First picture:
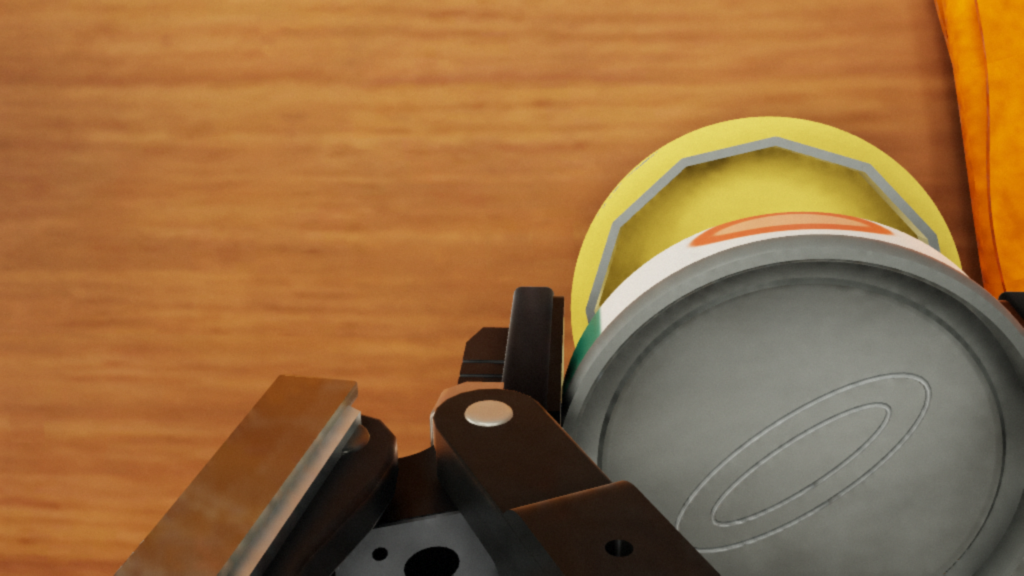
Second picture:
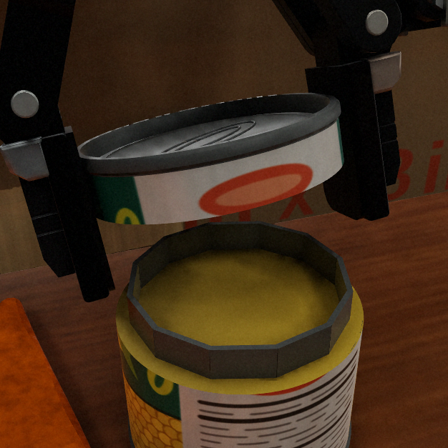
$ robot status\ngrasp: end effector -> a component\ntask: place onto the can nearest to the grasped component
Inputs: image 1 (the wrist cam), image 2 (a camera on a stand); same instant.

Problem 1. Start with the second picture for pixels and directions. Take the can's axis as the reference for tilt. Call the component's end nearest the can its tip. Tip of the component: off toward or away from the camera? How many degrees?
Toward, 12°
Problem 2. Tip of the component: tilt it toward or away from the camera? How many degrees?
Away, 12°
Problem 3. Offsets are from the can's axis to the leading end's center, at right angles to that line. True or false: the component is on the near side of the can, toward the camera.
False
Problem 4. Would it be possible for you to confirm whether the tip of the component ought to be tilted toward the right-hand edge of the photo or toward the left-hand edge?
It ought to be tilted toward the left-hand edge.
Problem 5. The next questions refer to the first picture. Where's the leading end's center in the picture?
[786, 430]
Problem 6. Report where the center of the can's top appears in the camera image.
[766, 319]
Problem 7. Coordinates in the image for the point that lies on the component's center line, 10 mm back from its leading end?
[799, 467]
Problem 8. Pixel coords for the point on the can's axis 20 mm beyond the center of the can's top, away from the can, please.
[774, 338]
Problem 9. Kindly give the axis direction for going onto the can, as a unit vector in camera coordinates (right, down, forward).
[0.16, -0.11, 0.98]
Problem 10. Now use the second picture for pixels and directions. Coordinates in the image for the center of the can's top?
[238, 276]
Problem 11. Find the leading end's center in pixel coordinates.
[214, 179]
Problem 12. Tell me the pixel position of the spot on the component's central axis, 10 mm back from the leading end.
[206, 139]
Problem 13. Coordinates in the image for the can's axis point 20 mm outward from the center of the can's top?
[238, 205]
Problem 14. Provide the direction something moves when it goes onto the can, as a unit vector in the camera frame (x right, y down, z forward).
[0.03, 0.85, 0.53]
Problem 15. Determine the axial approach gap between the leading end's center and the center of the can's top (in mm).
21.4
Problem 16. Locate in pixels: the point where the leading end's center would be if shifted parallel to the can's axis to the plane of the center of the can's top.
[216, 251]
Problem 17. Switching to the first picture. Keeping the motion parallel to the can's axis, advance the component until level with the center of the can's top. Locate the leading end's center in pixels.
[776, 398]
